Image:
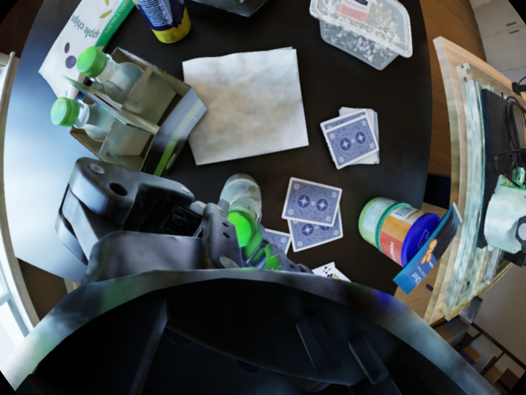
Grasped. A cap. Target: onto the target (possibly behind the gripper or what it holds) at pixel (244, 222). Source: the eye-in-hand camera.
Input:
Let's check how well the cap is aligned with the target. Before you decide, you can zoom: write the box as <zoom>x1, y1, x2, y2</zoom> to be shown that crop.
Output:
<zoom>180, 160, 280, 260</zoom>
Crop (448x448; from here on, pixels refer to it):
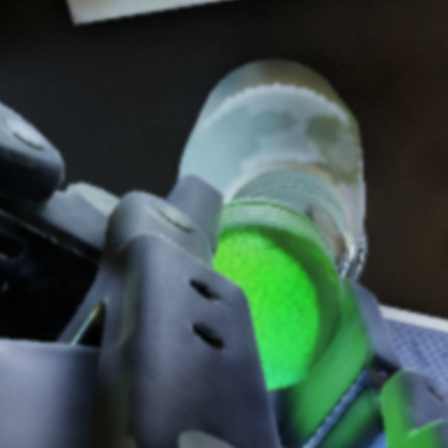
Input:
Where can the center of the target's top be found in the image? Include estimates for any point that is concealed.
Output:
(291,279)
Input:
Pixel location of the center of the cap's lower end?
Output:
(254,277)
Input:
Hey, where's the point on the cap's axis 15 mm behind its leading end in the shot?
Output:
(255,307)
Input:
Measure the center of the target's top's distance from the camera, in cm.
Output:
15.9 cm
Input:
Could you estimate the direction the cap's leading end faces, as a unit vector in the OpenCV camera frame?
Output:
[-0.13, -0.17, 0.98]
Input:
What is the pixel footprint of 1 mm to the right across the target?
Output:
6.1
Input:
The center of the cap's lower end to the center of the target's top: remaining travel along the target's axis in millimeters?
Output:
5.7 mm
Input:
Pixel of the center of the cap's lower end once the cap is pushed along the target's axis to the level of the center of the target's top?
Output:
(254,267)
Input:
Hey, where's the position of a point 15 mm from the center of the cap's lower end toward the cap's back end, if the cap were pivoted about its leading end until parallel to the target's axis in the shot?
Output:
(254,308)
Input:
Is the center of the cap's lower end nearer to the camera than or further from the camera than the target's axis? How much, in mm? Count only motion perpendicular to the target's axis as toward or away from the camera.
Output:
nearer, 2.6 mm
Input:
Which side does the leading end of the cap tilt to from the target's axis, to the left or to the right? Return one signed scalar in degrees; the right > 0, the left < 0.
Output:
-1
